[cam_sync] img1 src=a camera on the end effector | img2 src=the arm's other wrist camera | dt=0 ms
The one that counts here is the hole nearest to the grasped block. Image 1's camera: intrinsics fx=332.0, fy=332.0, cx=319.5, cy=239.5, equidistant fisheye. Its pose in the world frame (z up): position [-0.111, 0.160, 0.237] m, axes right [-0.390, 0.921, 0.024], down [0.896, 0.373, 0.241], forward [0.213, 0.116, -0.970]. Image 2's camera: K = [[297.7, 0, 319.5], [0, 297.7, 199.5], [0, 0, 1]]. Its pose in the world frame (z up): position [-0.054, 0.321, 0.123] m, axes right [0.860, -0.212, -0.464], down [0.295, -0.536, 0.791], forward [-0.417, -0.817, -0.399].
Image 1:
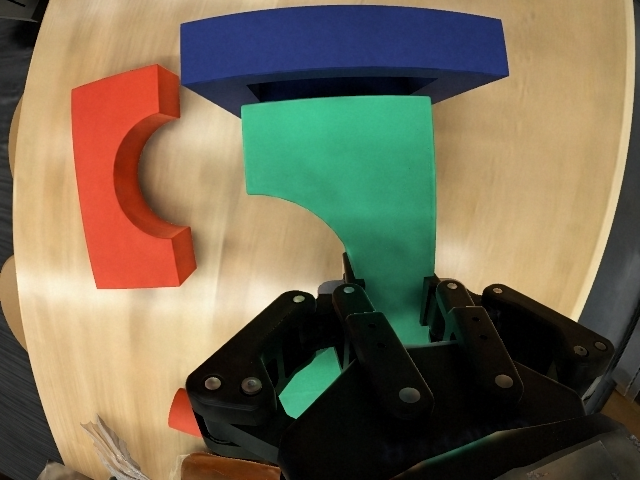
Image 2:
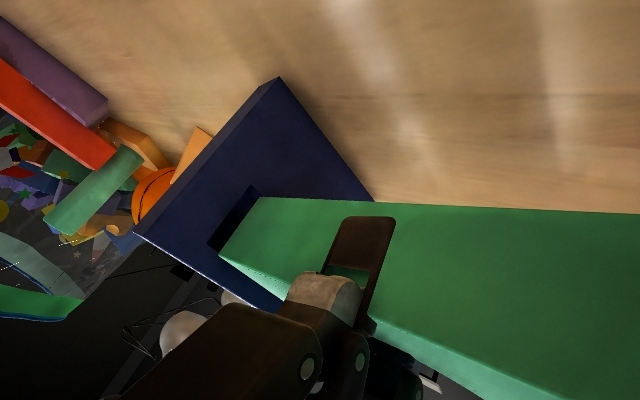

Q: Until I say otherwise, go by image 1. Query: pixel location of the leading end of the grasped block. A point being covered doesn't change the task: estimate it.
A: (334, 103)
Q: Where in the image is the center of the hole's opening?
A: (340, 87)
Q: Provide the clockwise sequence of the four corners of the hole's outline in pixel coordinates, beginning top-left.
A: (245, 84), (439, 78), (409, 95), (260, 102)
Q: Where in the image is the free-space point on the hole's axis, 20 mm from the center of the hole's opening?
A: (343, 130)
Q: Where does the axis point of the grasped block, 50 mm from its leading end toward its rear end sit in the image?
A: (341, 215)
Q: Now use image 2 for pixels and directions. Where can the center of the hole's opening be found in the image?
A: (275, 249)
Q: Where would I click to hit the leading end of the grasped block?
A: (283, 260)
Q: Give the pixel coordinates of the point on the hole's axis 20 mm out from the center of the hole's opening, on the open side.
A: (294, 254)
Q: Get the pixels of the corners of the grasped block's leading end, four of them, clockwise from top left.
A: (258, 196), (331, 264), (304, 315), (216, 254)
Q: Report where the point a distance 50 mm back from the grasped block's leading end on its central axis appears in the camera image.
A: (343, 278)
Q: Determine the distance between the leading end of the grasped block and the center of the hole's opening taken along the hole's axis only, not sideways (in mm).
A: 7.7 mm
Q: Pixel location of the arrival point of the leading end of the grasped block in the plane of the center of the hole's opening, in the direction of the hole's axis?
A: (275, 258)
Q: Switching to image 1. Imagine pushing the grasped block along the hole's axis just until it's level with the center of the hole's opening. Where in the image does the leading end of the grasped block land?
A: (332, 86)
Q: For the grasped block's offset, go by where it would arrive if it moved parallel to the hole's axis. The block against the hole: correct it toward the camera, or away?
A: away
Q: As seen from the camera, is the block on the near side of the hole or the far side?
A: near
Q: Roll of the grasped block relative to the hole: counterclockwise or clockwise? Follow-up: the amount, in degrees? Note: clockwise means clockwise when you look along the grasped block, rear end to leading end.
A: 0°
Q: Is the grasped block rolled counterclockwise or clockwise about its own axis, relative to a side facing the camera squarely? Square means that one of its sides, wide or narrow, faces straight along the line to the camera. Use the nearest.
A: clockwise
